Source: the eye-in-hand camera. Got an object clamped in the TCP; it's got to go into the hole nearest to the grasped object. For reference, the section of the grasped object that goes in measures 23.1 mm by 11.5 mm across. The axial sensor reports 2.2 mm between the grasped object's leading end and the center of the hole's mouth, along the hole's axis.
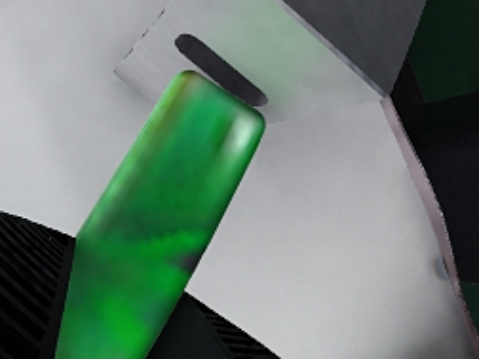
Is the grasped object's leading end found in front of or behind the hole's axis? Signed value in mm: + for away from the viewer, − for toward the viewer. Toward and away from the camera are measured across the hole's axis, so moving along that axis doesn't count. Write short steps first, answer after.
Leading end at [224, 94], hole at [220, 72]
Gap along the axis ≈ 2.2 mm
Pushed straight in, it lands at [229, 86]
Its miss has a component of 7.1 px away from the viewer
Scale that way ≈ 1.71 px/mm
Offset = 7.1 / 1.71 = 4.2 mm
Answer: 4.2
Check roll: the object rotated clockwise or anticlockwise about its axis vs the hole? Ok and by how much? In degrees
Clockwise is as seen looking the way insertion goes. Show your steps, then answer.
Across its leading end, its midline runs from [183, 68] to [263, 119]
Matched to the hole, that would run from [185, 67] to [261, 120]
So it's rolled about 6° anticlockwise
Answer: 6° anticlockwise
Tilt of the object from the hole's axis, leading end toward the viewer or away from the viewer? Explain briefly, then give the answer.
If it were straight, the object would be seen about 70° from end-on
It's seen about 67° from end-on
Its back end leans 70 - 67 = 3° toward the viewer, so its leading end points away from the viewer
Answer: away
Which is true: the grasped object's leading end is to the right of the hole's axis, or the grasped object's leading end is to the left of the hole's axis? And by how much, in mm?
3.4 mm right
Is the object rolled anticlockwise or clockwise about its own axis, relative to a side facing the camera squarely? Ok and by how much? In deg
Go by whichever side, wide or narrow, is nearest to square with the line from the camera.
9° clockwise
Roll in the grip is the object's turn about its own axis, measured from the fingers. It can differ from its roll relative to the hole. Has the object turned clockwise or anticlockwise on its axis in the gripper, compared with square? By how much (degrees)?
7° anticlockwise
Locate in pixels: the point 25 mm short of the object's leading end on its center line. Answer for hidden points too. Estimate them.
[168, 192]
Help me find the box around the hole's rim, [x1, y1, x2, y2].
[174, 33, 268, 106]
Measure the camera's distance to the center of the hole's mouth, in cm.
9.5 cm
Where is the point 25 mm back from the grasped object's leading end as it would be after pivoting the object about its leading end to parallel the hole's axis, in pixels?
[158, 186]
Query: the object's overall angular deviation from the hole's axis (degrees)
6
